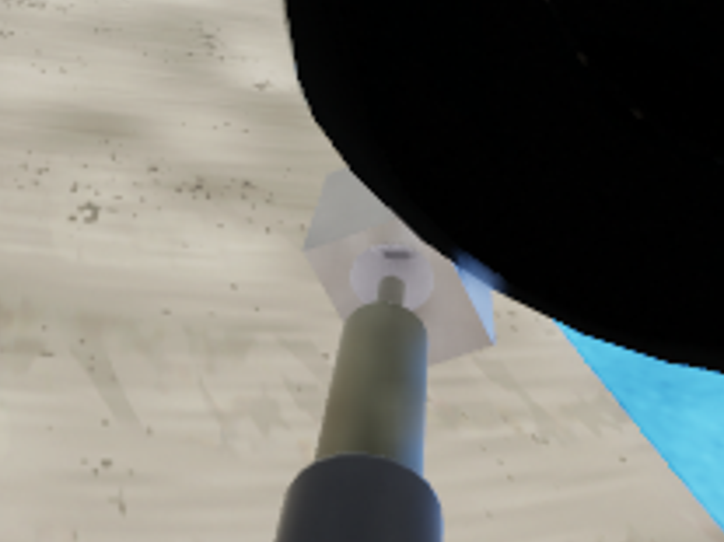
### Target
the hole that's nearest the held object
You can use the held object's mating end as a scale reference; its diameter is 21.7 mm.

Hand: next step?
Tilt the held object's tail end 3.7° away from the camera, pivoting on its leading end. Then slide it straight in.
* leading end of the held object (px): [391, 287]
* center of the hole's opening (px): [392, 279]
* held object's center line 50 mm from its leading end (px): [377, 392]
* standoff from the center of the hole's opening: 3.7 mm
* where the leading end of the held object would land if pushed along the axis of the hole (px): [392, 280]
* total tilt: 3.7°
